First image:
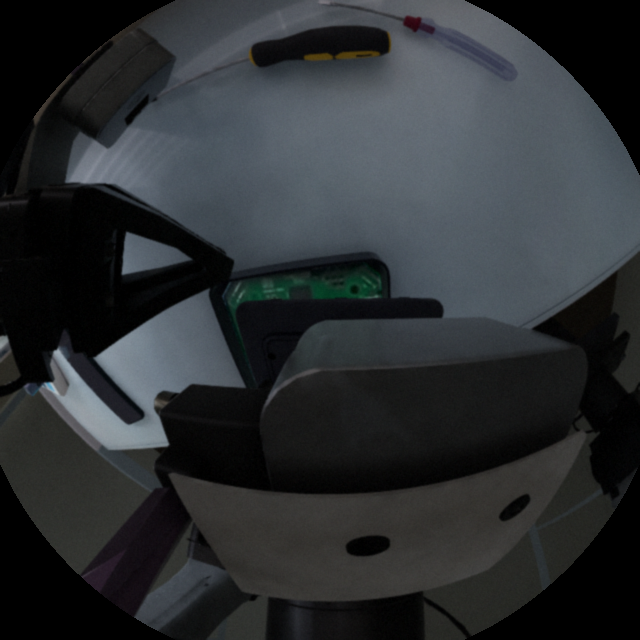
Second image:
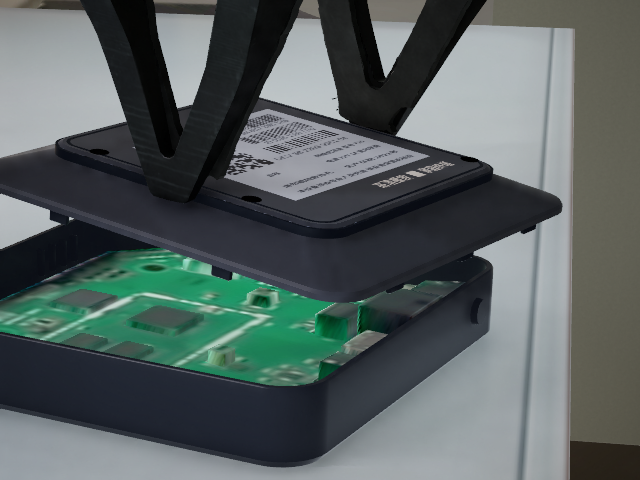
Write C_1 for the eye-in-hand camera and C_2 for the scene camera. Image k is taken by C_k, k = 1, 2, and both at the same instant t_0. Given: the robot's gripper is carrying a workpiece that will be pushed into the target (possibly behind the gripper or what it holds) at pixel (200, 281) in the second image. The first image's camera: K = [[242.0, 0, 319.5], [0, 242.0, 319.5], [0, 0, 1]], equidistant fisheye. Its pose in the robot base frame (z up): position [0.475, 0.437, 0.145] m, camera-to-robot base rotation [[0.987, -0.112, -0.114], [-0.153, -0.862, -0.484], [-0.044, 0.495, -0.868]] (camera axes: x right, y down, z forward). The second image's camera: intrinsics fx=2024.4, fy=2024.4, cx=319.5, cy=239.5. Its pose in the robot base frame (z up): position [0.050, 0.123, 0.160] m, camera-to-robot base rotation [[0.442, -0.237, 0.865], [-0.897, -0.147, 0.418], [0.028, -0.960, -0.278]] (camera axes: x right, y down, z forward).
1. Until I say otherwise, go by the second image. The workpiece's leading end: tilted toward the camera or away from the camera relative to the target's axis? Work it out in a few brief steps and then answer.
If it were straight, the workpiece would be seen about 75° from end-on
It's seen about 72° from end-on
Its back end leans 75 - 72 = 3° toward the camera, so its leading end points away from the camera
So: away
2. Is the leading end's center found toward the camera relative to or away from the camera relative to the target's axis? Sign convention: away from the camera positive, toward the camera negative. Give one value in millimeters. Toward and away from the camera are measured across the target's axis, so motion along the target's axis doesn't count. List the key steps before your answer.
The second image: leading end at [273, 202], target at [200, 281]
The first image: leading end at [339, 372], target at [306, 349]
Let g be the gap along the axis, d the offset away from the second image's camera, and s the offset to the right in the second image
s ≈ 17.0 mm
In the second image it looks 19.1 mm out along the axis: 0.95 g + 0.3 d - 0.01 s = 19.1
In the first image it looks 11.0 mm out along the axis: 0.6 g - 0.57 d + 0.56 s = 11.0
Solving: g = 15.8 mm, d = 14.1 mm
So: 14.1
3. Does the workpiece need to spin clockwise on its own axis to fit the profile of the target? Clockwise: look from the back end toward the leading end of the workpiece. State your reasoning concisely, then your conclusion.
Across its leading end, its midline runs from [100, 148] to [466, 263]
Matched to the target, that would run from [85, 153] to [478, 257]
So it's rolled about 7° clockwise
So: no
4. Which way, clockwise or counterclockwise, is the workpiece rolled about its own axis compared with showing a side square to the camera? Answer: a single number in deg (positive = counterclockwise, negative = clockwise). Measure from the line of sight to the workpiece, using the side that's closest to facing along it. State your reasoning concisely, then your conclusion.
Across its leading end, its midline runs from [100, 148] to [466, 263]
Square to the camera, that would run from [51, 177] to [494, 228]
So it's rolled about 33° clockwise
So: -33
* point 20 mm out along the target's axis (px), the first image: [303, 370]
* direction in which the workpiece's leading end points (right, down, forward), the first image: [0.03, -0.58, 0.82]
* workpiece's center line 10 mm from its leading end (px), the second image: [278, 163]
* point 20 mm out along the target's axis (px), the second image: [201, 199]
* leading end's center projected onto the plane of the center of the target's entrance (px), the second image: [272, 265]
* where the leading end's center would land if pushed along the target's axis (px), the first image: [339, 356]
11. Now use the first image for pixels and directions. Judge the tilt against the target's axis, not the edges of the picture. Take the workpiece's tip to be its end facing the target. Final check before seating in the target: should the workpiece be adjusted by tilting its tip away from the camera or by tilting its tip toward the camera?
It should be adjusted by tilting its tip 6° away from the camera.
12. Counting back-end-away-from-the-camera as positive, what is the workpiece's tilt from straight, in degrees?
6 degrees
